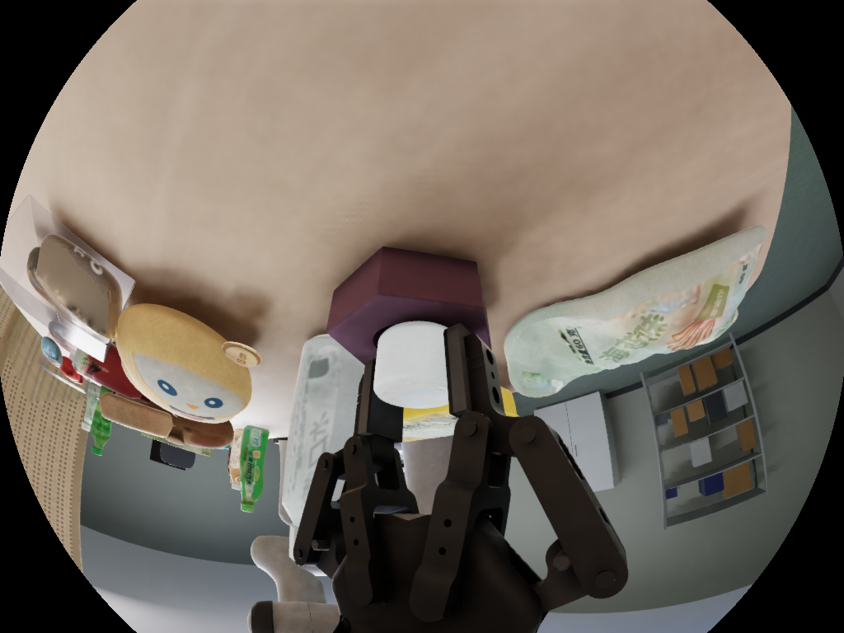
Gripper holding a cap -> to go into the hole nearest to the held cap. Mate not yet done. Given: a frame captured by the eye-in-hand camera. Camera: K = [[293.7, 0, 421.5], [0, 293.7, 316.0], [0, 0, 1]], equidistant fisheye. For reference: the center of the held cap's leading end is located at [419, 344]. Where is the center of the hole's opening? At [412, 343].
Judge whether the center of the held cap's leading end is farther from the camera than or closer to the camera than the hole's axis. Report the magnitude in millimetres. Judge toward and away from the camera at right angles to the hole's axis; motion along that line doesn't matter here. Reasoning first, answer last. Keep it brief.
Leading end at [419, 344], hole at [412, 343]
Gap along the axis ≈ 3.6 mm
Pushed straight in, it lands at [419, 337]
Its miss has a component of 6.0 px closer to the camera
Scale that way ≈ 0.97 px/mm
Offset = 6.0 / 0.97 = 6.2 mm
So: Closer, 6.2 mm
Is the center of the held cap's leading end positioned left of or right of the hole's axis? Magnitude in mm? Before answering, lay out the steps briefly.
Leading end at [419, 344], hole at [412, 343]
Gap along the axis ≈ 3.6 mm
Pushed straight in, it lands at [419, 337]
Its miss has a component of 6.4 px right
Scale that way ≈ 2.12 px/mm
Offset = 6.4 / 2.12 = 3.0 mm
So: Right, 3.0 mm
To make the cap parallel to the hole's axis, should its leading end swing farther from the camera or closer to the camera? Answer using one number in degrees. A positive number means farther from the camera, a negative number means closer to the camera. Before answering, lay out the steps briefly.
If it were straight, the cap would be seen about 64° from end-on
It's seen about 59° from end-on
Its back end leans 64 - 59 = 5° closer to the camera, so its leading end points farther from the camera
So: -5
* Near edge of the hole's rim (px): [412, 322]
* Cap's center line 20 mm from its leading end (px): [418, 384]
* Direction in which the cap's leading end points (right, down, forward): [0.01, -0.80, 0.60]
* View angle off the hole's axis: 63 degrees
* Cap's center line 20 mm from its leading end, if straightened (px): [419, 385]
